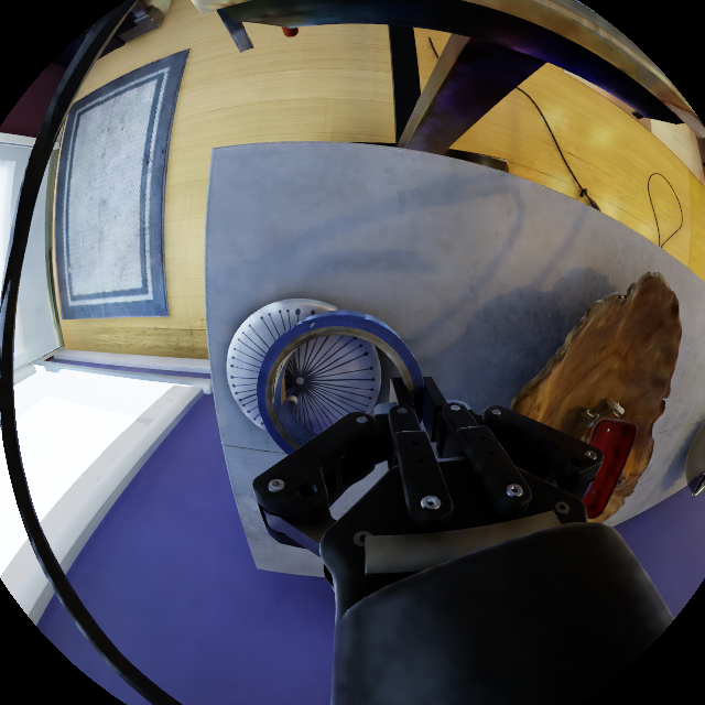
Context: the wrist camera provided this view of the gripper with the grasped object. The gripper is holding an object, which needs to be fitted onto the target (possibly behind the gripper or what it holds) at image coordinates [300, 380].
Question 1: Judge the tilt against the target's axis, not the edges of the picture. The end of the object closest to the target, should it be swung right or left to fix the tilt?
It should be swung left.

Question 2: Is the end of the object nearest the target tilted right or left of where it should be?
right

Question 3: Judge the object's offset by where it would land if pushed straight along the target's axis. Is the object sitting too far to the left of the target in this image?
No

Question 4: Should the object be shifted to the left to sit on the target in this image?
Yes

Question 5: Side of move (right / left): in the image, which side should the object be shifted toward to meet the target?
Left

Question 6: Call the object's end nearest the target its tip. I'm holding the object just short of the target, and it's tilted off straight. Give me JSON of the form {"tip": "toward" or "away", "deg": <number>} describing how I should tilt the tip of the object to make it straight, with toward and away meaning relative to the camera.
{"tip": "toward", "deg": 5.8}
